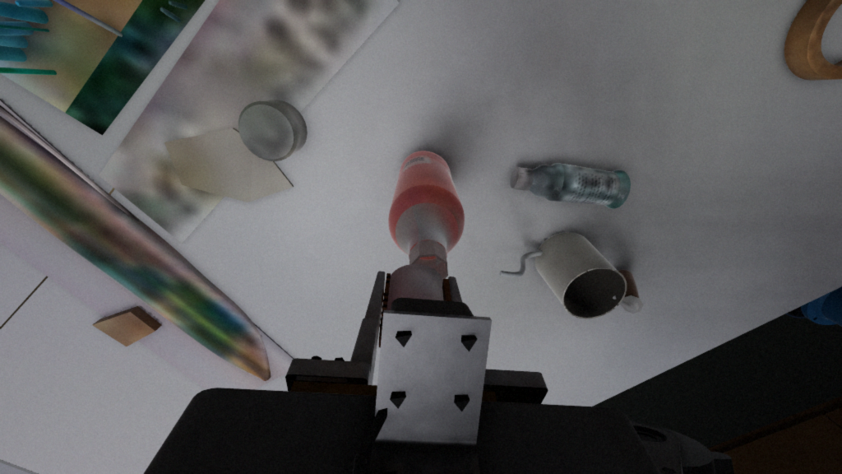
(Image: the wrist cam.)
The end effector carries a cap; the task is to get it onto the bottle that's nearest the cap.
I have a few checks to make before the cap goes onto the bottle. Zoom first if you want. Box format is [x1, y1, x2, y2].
[350, 220, 460, 330]
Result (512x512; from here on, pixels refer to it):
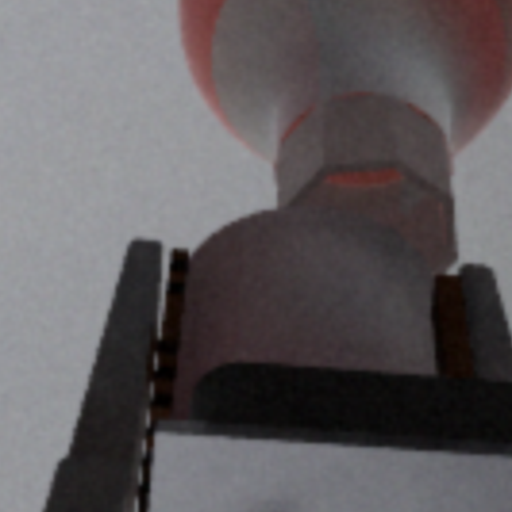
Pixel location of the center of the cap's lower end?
(306, 307)
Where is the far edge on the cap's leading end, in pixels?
(310, 400)
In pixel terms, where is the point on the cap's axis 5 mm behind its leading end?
(305, 337)
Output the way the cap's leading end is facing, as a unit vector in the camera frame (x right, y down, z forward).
[-0.01, -0.56, 0.83]
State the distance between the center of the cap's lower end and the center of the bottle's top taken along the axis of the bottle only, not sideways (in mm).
15.3
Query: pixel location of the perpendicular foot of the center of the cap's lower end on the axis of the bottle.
(372, 306)
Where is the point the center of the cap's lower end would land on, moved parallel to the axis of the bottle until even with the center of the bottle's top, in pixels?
(306, 239)
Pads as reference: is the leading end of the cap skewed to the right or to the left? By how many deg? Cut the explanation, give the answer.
0.0°
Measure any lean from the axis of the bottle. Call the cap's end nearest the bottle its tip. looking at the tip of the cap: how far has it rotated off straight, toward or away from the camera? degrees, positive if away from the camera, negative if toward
-7.7°
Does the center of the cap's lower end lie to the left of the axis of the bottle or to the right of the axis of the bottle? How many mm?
7.9 mm left
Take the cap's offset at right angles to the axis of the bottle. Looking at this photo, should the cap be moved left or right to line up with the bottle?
It should be moved right.
